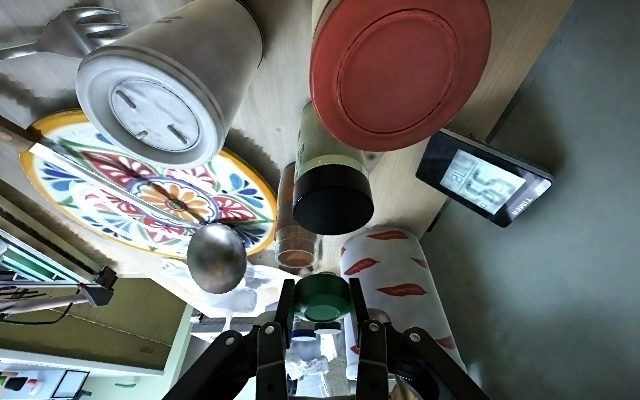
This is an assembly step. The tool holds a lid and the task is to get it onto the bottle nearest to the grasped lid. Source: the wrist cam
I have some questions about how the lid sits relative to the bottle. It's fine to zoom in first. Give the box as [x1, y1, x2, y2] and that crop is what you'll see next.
[230, 200, 390, 360]
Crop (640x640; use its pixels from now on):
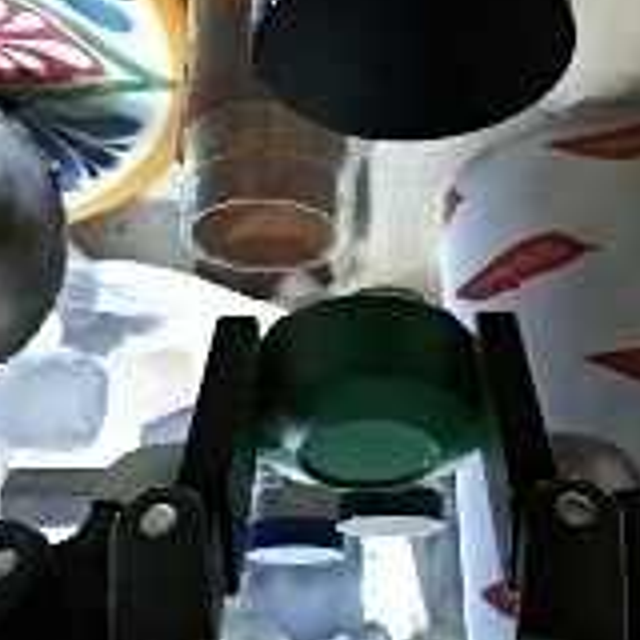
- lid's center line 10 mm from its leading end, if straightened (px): (367,418)
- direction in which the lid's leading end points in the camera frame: [-0.02, -0.61, 0.79]
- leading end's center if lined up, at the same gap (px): (256,378)

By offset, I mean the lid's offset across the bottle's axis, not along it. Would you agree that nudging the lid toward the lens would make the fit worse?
Yes

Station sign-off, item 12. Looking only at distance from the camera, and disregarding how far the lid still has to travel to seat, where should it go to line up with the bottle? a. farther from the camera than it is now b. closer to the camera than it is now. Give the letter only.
a
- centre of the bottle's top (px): (264,238)
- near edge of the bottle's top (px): (262,197)
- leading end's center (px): (366,359)
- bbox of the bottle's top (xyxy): [181, 198, 348, 272]

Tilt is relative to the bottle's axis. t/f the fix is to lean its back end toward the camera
false

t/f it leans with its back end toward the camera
true
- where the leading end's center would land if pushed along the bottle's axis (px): (364,215)
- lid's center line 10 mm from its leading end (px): (367,413)
